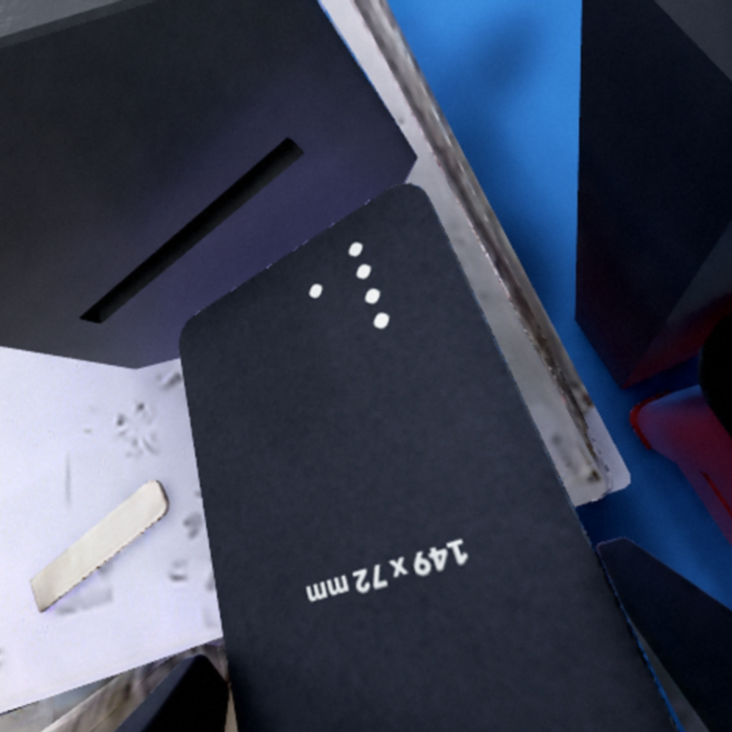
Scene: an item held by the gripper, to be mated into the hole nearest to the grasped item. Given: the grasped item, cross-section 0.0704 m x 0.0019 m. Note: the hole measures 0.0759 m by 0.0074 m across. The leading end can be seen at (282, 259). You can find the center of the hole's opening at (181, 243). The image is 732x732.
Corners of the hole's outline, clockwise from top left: (78, 318), (288, 136), (305, 152), (100, 324)
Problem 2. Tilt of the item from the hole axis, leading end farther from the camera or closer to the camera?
Farther
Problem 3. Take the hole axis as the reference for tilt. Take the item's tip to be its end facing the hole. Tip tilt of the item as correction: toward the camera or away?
As correction, the tip should be tilted 5° toward the camera.
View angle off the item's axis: 52 degrees
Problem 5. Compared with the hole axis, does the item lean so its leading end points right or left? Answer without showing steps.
Right
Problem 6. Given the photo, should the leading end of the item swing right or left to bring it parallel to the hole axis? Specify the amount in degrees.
7 degrees left
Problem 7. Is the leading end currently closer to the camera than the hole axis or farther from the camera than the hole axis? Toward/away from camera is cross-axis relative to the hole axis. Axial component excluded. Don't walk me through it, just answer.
Closer
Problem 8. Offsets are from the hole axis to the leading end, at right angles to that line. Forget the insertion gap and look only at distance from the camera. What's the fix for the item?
Move it away from the camera.
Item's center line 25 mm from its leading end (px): (308, 350)
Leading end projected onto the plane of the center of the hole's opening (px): (255, 199)
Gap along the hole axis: 19 mm
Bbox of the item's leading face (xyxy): [182, 177, 406, 324]
